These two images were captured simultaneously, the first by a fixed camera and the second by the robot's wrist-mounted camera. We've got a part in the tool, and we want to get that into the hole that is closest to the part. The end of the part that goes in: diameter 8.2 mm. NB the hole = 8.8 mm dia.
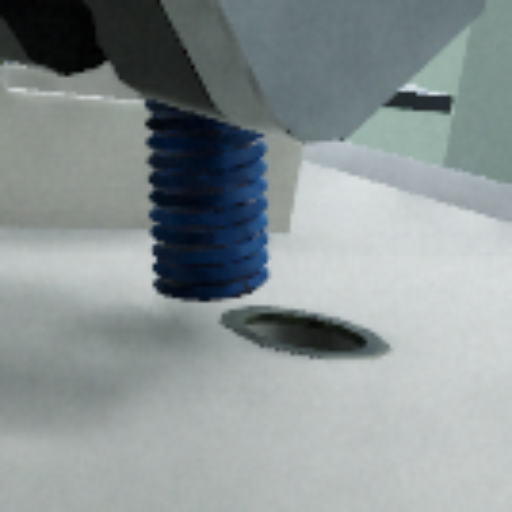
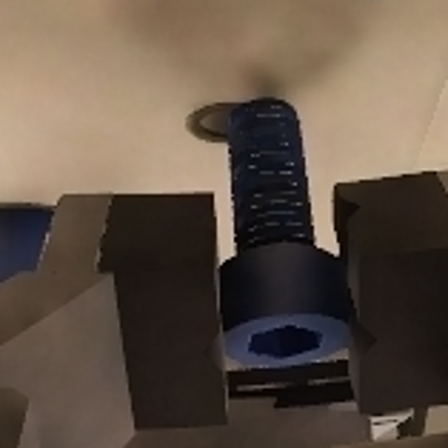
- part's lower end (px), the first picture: (211, 281)
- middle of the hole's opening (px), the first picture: (304, 331)
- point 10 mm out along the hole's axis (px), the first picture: (329, 195)
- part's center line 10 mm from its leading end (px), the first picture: (206, 141)
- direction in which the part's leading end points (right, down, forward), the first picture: [0.03, 0.96, 0.28]
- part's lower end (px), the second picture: (263, 120)
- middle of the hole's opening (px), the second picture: (237, 124)
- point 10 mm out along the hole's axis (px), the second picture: (241, 200)
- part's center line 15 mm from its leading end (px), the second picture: (275, 231)
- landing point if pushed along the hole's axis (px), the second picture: (261, 97)
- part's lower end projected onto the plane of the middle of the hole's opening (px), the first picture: (204, 322)
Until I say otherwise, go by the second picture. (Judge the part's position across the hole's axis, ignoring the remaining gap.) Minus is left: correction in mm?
-3.0 mm
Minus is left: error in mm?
3.0 mm
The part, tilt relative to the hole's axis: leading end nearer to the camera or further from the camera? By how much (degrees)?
13 degrees further
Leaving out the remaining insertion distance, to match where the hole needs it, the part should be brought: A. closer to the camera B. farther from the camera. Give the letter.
B
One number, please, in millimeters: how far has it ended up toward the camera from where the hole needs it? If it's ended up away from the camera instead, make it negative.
+6.8 mm
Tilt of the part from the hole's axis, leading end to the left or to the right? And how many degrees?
1 degree left
